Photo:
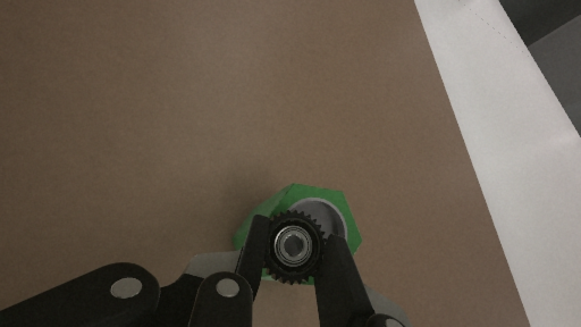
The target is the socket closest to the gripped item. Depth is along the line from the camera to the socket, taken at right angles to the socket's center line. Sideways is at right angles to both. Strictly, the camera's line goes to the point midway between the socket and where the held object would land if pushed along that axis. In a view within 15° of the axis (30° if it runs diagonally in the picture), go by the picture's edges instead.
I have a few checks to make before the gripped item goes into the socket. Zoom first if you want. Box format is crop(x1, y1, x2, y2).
crop(180, 127, 380, 327)
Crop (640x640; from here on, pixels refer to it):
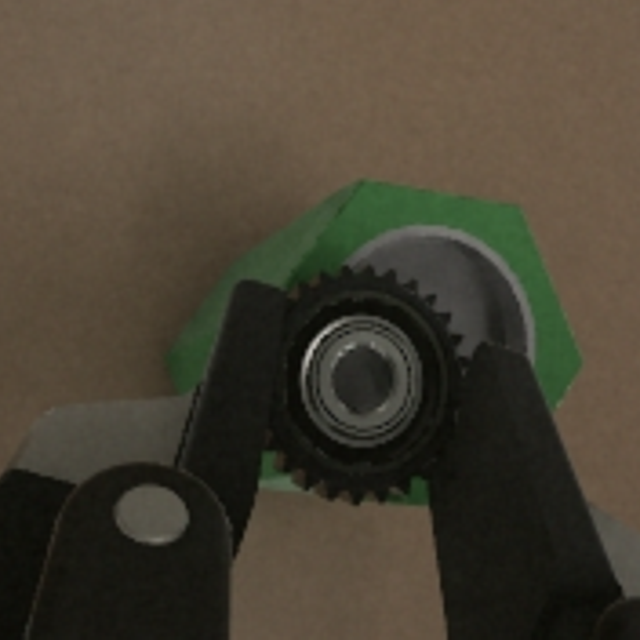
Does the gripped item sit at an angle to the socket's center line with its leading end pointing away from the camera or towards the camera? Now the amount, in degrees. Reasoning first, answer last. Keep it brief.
Leading end at (345, 383)
10 mm back along its center line: (360, 379)
If it were straight, that would be at (364, 393)
The difference has a component of 8.3 px towards the camera
At about 7.68 px/mm, that's 8.3 / 7.68 = 1.1 mm
Its tail end leans asin(1.1 / 10) = 6° that way, so its leading end points away from the camera
=> 6° away
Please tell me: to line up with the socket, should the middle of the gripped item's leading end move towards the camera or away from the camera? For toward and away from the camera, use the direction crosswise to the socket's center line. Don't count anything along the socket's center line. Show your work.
Leading end at (345, 383), socket at (428, 343)
Gap along the axis ≈ 2.3 mm
Pushed straight in, it lands at (341, 380)
Its miss has a component of 70.1 px towards the camera
Scale that way ≈ 6.76 px/mm
Offset = 70.1 / 6.76 = 10.4 mm
=> Away
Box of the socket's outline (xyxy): [323, 234, 526, 456]
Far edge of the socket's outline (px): (522, 379)
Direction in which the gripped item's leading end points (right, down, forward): [-0.20, 0.35, 0.92]
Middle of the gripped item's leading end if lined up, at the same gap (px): (434, 344)
